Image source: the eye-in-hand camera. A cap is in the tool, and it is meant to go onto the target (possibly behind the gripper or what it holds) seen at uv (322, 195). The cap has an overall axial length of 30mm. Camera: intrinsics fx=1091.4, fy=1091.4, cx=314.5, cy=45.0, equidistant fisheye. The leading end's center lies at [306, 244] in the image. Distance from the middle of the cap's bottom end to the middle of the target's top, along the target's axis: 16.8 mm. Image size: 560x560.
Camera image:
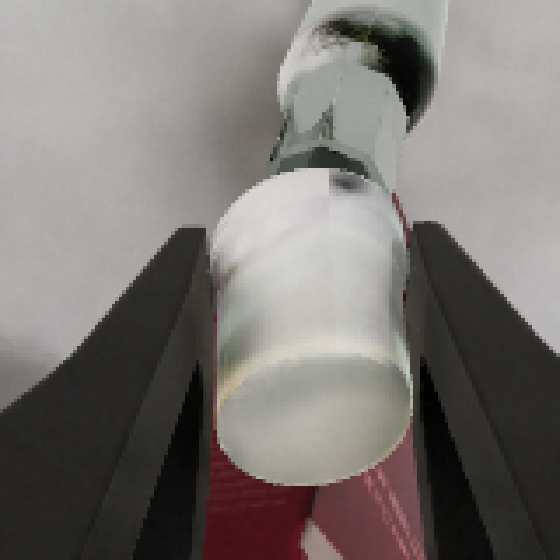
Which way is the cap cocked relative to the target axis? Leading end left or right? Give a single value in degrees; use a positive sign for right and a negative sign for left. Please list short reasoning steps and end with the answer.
Leading end at [306, 244]
20 mm back along its center line: [310, 358]
If it were straight, that would be at [271, 354]
The difference has a component of 38.8 px right
At about 10.23 px/mm, that's 38.8 / 10.23 = 3.8 mm
Its tail end leans asin(3.8 / 20) = 11° that way, so its leading end points left
Answer: -11

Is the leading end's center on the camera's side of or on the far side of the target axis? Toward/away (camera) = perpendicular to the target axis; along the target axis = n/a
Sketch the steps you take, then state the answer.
Leading end at [306, 244], target at [322, 195]
Gap along the axis ≈ 16.8 mm
Pushed straight on, it lands at [329, 171]
Its miss has a component of 24.8 px towards the camera
Scale that way ≈ 6.69 px/mm
Offset = 24.8 / 6.69 = 3.7 mm
Answer: camera's side
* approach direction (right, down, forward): [0.16, -0.39, 0.91]
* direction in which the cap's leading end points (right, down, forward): [-0.03, -0.40, 0.92]
